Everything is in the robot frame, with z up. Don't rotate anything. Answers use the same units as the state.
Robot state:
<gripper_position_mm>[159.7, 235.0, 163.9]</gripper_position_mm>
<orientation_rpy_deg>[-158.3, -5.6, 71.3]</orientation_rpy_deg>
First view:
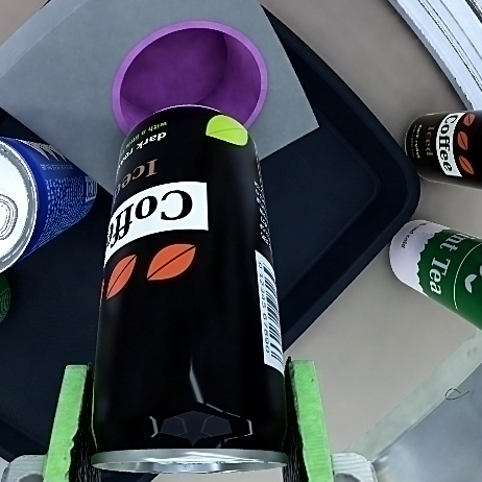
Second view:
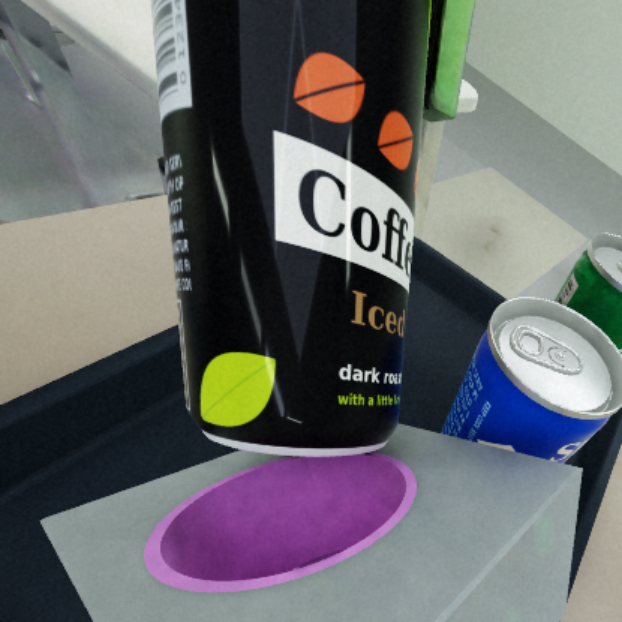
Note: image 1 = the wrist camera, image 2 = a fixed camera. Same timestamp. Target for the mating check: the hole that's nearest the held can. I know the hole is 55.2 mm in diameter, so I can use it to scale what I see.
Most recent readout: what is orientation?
[-158.3, -5.6, 71.3]
